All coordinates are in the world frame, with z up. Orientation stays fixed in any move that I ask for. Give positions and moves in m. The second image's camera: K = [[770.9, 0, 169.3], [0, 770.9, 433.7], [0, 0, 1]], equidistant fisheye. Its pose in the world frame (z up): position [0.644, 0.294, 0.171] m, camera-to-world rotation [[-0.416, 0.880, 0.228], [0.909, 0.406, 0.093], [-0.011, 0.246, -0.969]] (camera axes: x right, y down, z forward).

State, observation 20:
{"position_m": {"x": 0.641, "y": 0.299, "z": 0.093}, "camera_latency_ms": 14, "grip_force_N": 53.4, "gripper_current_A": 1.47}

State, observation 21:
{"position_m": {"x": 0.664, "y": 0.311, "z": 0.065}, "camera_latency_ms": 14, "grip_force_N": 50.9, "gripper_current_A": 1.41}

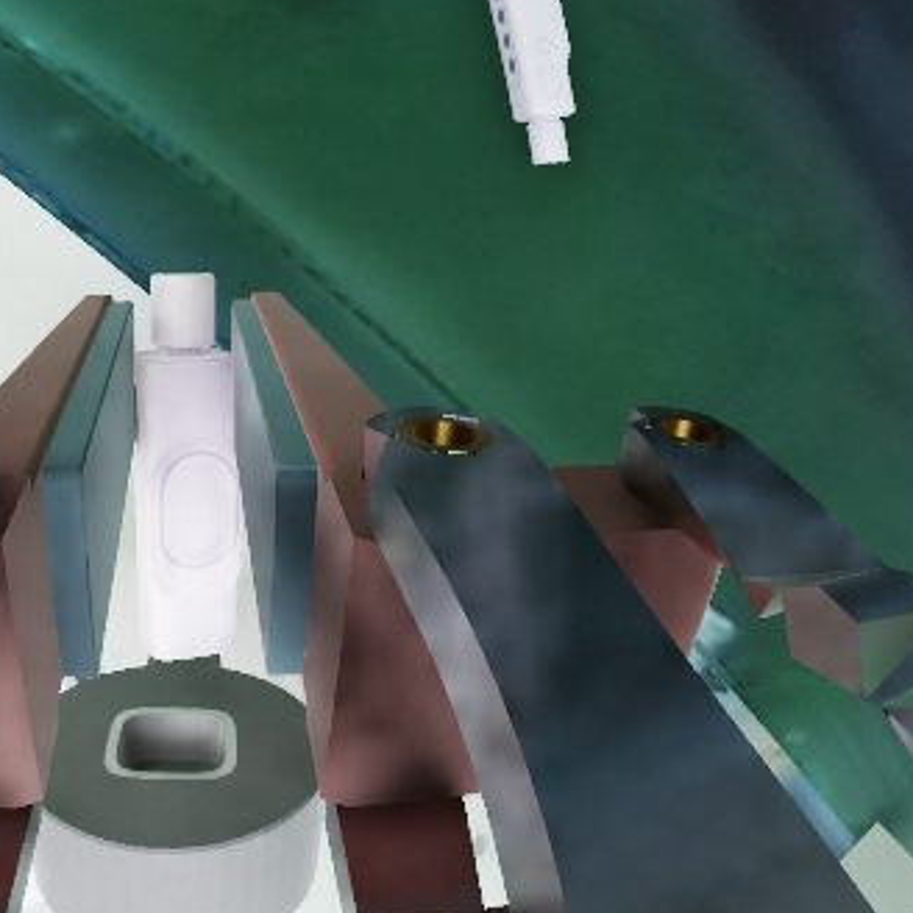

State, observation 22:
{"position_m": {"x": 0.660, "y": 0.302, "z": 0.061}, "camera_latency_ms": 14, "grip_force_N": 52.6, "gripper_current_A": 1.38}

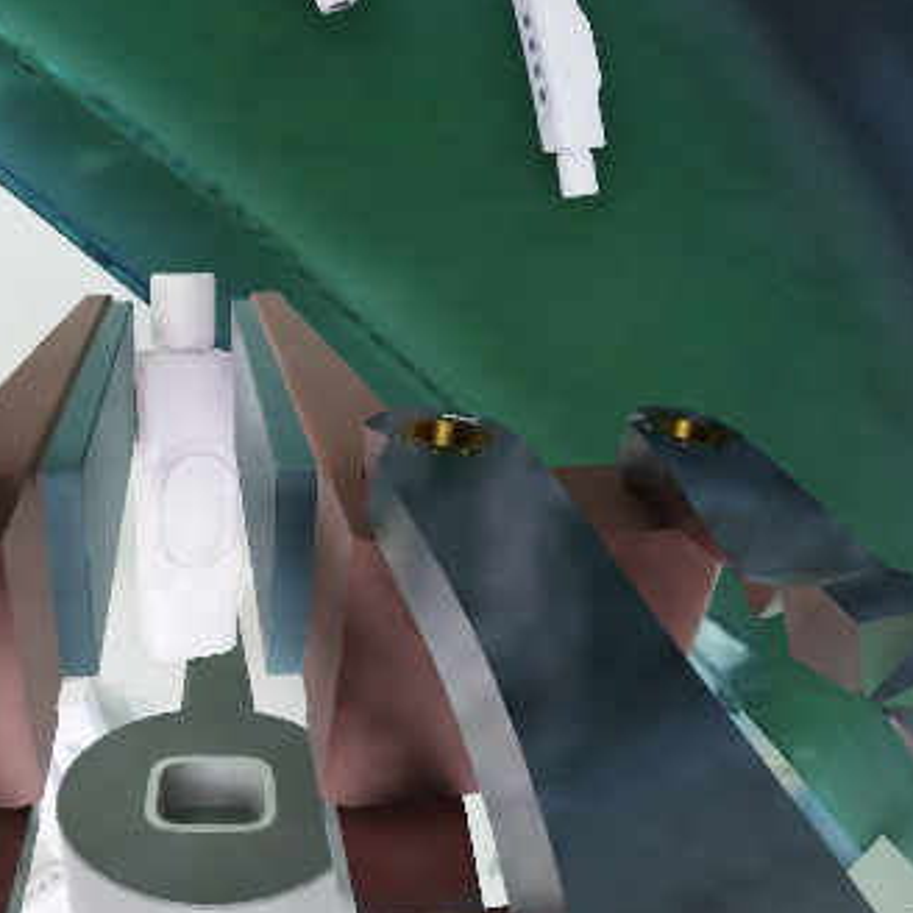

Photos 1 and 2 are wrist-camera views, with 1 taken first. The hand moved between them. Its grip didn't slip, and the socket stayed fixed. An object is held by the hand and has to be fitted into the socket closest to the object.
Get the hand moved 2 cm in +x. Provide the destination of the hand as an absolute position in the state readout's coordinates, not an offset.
{"x": 0.680, "y": 0.302, "z": 0.061}
